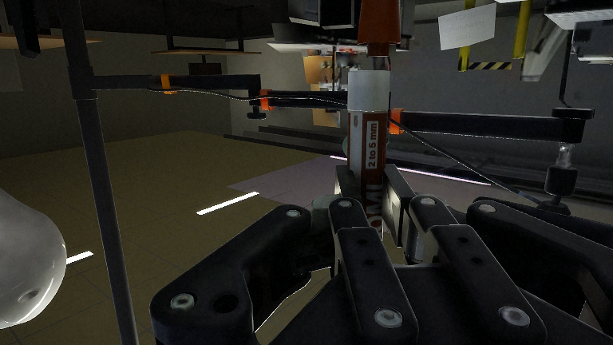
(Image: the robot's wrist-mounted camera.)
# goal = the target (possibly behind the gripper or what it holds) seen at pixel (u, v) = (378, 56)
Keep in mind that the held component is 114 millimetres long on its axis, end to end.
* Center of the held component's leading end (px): (368, 71)

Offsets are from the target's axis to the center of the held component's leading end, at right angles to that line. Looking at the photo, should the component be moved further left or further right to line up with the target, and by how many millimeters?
Further right, 3.8 mm

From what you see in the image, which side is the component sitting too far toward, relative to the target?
The left
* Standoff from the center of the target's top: 6.2 mm
